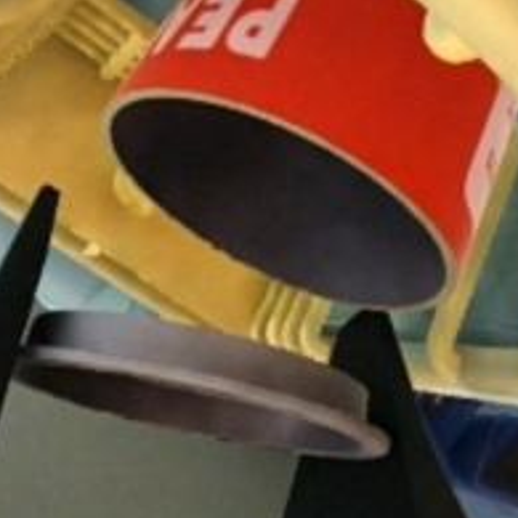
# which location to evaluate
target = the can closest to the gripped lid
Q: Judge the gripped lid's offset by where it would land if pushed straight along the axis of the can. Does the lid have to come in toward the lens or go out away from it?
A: in

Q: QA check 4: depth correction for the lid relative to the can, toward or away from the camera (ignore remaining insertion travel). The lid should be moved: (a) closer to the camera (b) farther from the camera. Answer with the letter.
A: a

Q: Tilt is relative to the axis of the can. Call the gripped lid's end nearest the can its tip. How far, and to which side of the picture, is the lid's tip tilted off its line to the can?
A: 15° to the left

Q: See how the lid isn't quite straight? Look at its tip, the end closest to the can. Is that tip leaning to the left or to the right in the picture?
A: Left
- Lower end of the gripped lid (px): (199, 363)
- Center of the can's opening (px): (270, 212)
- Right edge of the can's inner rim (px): (434, 298)
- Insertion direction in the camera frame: [0.45, -0.80, 0.40]
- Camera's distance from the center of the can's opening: 12.4 cm
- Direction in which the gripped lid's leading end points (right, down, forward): [0.20, -0.88, 0.42]
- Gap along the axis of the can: 23.6 mm
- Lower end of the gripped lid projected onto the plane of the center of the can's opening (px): (260, 247)
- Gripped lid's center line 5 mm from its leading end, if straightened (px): (185, 390)
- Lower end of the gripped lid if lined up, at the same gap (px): (201, 342)
